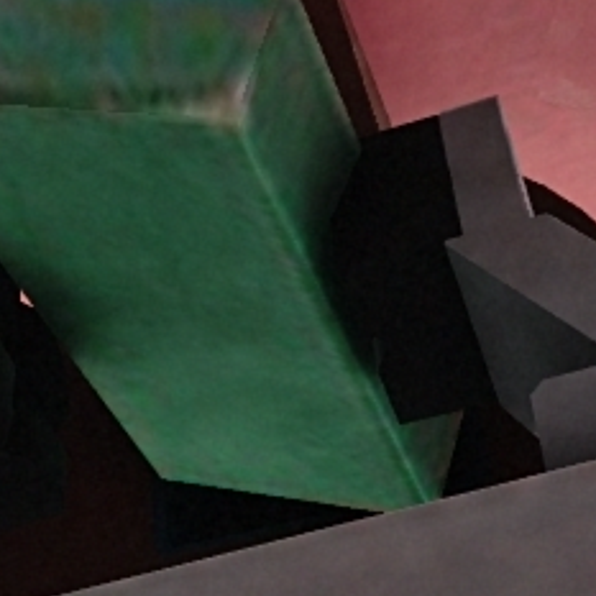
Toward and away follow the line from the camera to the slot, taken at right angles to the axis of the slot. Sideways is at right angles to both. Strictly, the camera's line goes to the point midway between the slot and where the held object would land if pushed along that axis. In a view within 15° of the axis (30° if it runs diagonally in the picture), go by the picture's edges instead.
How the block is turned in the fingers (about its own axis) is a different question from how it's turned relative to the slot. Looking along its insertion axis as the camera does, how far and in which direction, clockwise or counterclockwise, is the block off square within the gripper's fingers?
It's 24° clockwise off square in the fingers.
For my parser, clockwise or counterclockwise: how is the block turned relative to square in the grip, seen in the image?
clockwise
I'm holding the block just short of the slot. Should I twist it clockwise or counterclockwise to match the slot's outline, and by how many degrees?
Counterclockwise, 22 degrees.
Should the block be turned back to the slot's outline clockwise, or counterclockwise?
counterclockwise
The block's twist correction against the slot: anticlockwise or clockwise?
The twist correction is anticlockwise.
